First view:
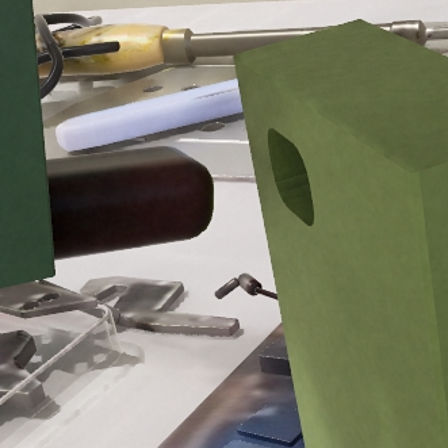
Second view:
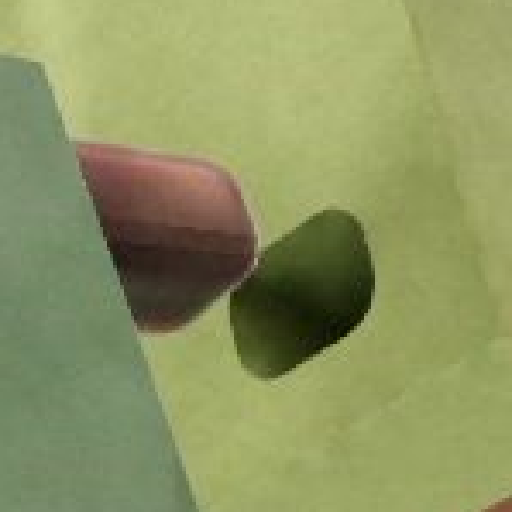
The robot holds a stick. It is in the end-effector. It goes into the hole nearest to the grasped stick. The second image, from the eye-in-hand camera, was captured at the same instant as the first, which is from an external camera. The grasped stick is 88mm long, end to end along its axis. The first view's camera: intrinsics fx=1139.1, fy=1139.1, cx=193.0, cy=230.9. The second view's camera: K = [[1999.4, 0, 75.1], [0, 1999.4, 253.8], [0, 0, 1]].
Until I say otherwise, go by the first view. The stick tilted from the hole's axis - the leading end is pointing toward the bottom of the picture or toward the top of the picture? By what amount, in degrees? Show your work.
Leading end at (201, 188)
10 mm back along its center line: (129, 198)
If it were straight, that would be at (127, 211)
The difference has a component of 11.6 px toward the top of the picture
At about 7.92 px/mm, that's 11.6 / 7.92 = 1.5 mm
Its back end leans asin(1.5 / 10) = 9° that way, so its leading end points toward the bottom of the picture
=> Down, 9 deg
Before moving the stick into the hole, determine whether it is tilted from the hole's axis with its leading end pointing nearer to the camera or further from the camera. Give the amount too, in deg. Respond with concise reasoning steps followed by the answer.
If it were straight, the stick would be seen about 77° from end-on
It's seen about 66° from end-on
Its back end leans 77 - 66 = 11° nearer to the camera, so its leading end points further from the camera
=> Further, 11 deg
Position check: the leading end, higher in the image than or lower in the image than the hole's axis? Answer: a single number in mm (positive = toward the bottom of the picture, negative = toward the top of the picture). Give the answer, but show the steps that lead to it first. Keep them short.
Leading end at (201, 188), hole at (290, 176)
Gap along the axis ≈ 11.7 mm
Pushed straight in, it lands at (284, 162)
Its miss has a component of 15.0 px toward the top of the picture
Scale that way ≈ 7.65 px/mm
Offset = 15.0 / 7.65 = 2.0 mm
=> -2.0
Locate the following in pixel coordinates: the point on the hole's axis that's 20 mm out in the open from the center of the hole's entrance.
(145, 221)
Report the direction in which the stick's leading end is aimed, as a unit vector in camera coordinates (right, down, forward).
[0.91, -0.14, 0.40]
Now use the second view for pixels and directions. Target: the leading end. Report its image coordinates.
(212, 251)
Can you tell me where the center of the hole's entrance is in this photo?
(299, 294)
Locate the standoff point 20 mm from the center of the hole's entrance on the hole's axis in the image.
(115, 205)
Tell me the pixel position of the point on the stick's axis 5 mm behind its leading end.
(162, 245)
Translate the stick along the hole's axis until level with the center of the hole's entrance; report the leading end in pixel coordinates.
(316, 301)
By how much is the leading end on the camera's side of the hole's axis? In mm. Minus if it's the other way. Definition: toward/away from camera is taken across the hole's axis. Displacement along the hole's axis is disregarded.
2.1
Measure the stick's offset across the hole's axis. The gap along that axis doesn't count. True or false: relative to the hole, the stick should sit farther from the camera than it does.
True
